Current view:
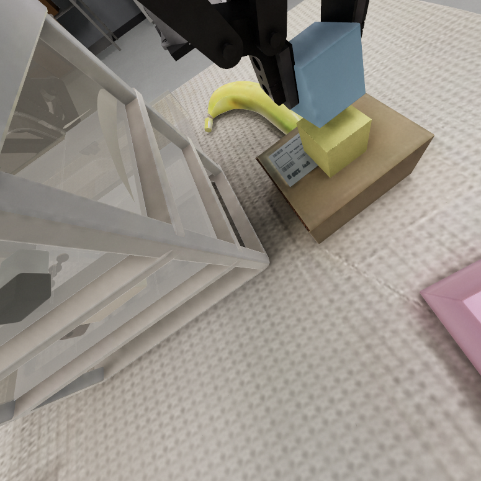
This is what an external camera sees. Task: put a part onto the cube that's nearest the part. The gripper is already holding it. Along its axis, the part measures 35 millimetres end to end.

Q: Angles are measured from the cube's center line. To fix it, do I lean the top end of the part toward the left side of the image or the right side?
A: Right side

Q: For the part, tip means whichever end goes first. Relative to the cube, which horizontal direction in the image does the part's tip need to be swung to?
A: Left

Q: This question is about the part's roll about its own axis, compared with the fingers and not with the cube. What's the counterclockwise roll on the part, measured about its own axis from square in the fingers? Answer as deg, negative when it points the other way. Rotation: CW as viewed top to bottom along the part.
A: 0

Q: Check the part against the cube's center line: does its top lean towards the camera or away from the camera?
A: Away

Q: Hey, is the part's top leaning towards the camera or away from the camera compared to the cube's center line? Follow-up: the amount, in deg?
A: 10° away

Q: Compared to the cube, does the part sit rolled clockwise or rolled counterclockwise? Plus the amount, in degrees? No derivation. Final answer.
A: 1° counterclockwise

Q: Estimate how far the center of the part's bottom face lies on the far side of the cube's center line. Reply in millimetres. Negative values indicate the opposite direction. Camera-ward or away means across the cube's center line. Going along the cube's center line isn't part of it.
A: 4.6

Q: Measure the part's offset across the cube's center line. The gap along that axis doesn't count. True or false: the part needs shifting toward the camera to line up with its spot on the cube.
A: True

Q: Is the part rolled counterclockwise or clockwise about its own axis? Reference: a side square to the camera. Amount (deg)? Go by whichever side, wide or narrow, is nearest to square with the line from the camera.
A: 30° counterclockwise

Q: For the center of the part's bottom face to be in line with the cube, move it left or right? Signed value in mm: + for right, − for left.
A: 2.8

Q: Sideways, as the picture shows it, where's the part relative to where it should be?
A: Too far left

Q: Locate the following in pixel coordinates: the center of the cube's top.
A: (331, 121)

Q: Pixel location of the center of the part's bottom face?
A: (324, 102)

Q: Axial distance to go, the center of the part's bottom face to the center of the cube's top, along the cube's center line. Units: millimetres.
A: 12.5 mm

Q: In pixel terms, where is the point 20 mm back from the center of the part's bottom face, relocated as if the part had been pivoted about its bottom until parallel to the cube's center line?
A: (321, 74)

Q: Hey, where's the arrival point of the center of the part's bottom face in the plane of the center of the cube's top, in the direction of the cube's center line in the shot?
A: (326, 116)
